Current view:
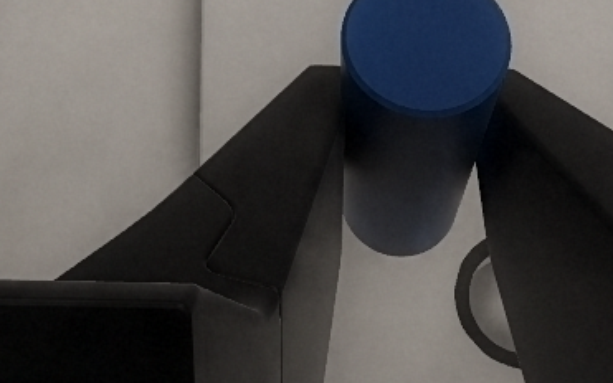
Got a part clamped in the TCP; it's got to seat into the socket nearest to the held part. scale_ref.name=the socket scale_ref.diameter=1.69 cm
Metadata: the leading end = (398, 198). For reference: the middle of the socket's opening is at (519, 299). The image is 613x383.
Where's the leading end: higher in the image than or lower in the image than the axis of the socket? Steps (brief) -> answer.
Leading end at (398, 198), socket at (519, 299)
Gap along the axis ≈ 39.7 mm
Pushed straight in, it lands at (387, 265)
Its miss has a component of 35.3 px toward the top of the picture
Scale that way ≈ 6.01 px/mm
Offset = 35.3 / 6.01 = 5.9 mm
So: higher
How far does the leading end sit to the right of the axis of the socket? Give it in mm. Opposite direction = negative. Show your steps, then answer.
Leading end at (398, 198), socket at (519, 299)
Gap along the axis ≈ 39.7 mm
Pushed straight in, it lands at (387, 265)
Its miss has a component of 128.8 px to the left
Scale that way ≈ 5.79 px/mm
Offset = 128.8 / 5.79 = 22.2 mm
So: -22.2
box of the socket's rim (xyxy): [469, 248, 569, 352]
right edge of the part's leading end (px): (457, 197)
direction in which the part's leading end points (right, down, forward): [0.04, 0.54, 0.84]
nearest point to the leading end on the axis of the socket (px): (565, 239)
